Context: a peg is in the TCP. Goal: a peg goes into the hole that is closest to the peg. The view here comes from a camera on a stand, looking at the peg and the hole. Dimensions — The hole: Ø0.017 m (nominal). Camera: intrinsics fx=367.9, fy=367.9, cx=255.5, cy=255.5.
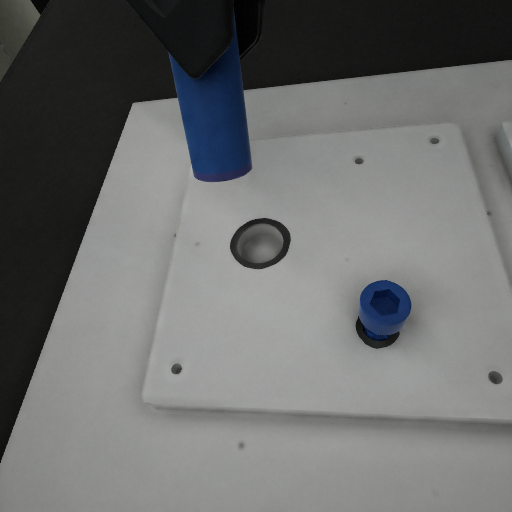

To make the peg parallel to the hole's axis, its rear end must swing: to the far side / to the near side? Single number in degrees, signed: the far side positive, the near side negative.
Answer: -27
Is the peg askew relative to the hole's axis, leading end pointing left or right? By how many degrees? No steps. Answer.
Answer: left, 9 deg
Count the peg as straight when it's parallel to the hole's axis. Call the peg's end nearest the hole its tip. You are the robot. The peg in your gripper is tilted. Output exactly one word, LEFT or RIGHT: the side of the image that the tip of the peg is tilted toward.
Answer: LEFT
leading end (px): [223, 172]
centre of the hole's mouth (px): [259, 242]
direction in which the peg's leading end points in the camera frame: [0.11, 0.86, 0.50]
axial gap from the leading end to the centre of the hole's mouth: 39.3 mm
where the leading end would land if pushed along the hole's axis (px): [250, 249]
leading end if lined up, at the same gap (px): [236, 164]
